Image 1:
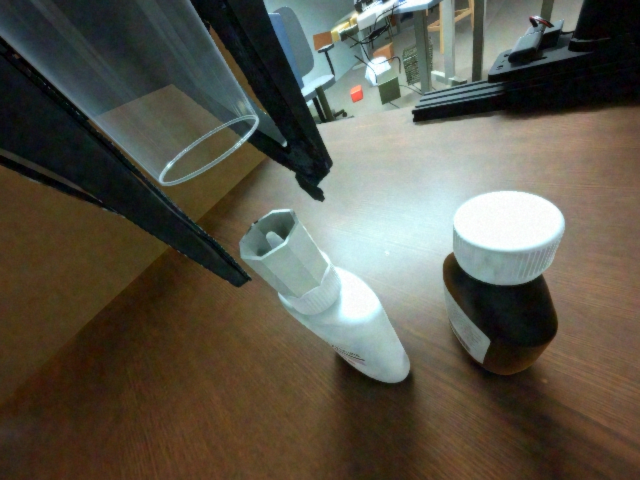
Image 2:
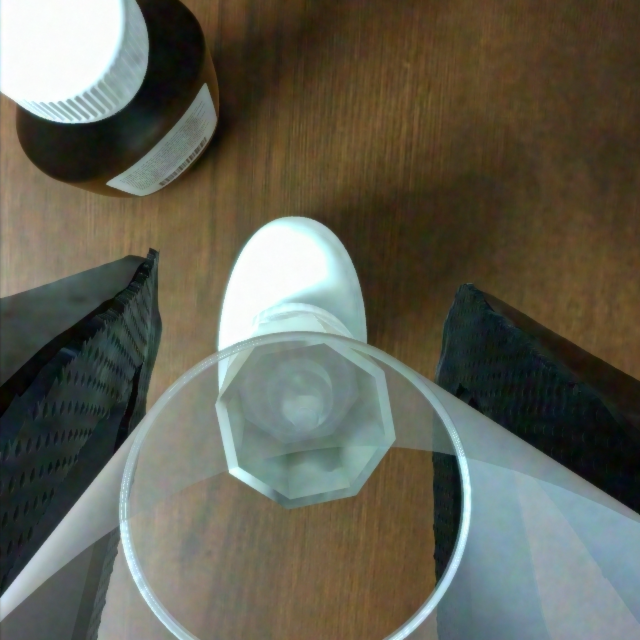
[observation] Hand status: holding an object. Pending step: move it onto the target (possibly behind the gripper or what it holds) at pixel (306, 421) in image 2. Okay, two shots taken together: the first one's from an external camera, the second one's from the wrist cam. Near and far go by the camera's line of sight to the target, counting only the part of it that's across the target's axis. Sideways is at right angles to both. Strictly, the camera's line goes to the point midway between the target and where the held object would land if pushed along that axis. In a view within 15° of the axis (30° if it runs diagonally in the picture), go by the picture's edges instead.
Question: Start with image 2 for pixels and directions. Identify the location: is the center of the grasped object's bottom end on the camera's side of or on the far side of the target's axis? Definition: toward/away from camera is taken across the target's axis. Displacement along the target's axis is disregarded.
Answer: camera's side
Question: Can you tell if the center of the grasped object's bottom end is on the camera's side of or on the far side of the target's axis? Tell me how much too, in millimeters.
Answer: 1.7 mm to the camera's side
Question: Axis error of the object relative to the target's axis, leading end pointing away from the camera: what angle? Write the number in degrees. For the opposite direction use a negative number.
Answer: 3
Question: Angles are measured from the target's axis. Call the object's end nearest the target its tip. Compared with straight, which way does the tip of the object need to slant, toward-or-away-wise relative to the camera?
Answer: Toward the camera
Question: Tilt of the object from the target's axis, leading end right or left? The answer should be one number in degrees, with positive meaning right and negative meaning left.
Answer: -1
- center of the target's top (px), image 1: (267,232)
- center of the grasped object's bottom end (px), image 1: (209,148)
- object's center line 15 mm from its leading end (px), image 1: (161,87)
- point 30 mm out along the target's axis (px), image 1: (205,160)
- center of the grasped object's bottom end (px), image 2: (299,506)
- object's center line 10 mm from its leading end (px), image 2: (308,556)
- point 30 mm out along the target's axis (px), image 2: (327,511)
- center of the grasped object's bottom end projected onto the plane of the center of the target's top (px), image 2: (288,413)
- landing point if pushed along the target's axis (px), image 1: (274,227)
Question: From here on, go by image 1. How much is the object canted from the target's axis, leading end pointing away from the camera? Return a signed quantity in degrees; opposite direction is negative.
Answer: 3
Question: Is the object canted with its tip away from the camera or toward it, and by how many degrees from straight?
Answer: Tip away from the camera, 3°
